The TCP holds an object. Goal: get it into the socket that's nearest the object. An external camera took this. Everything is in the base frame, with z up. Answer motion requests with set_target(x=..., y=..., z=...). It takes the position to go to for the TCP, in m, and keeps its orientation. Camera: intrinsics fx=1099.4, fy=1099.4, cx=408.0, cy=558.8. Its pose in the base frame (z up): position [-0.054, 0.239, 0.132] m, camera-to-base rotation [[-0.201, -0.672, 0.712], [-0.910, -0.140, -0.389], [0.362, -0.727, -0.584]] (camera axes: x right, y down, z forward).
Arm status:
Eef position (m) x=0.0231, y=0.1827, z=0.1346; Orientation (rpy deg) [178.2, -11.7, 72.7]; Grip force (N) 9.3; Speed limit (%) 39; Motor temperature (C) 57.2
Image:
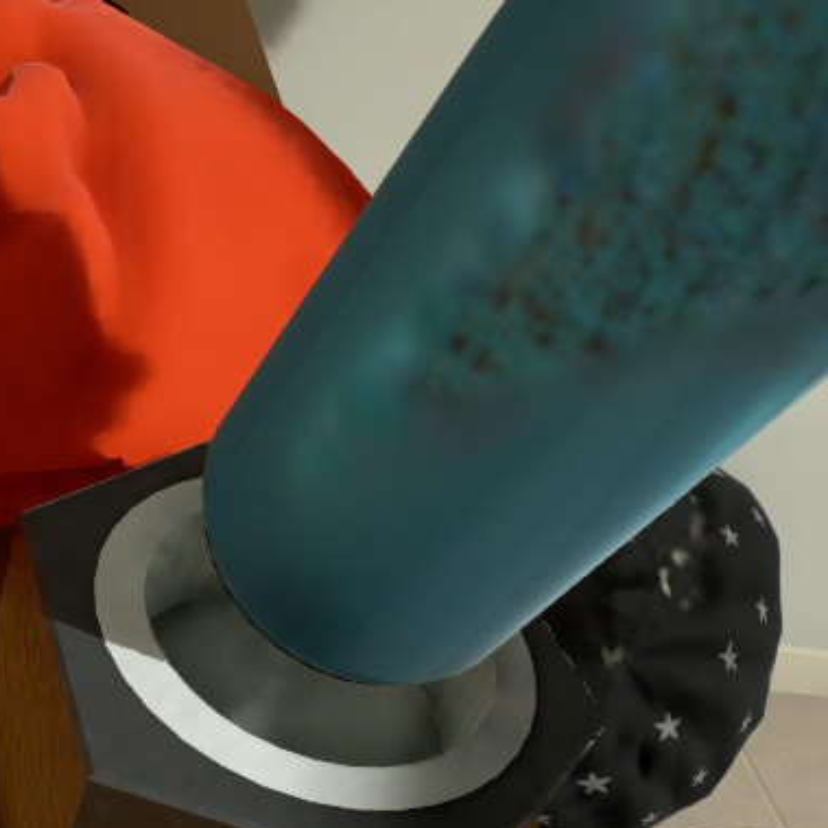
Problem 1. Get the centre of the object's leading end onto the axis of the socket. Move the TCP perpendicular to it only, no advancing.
set_target(x=0.0204, y=0.1822, z=0.1346)

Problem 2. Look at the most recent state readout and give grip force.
9.3 N

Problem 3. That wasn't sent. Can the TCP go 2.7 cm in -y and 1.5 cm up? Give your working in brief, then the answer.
Now at x=0.0231, y=0.1827, z=0.1346
Move by x=0.0000, y=-0.0270, z=0.0150
x: 0.0231 + 0.0000 = 0.0231
y: 0.1827 - 0.0270 = 0.1557
z: 0.1346 + 0.0150 = 0.1496
Answer: set_target(x=0.0231, y=0.1557, z=0.1496)
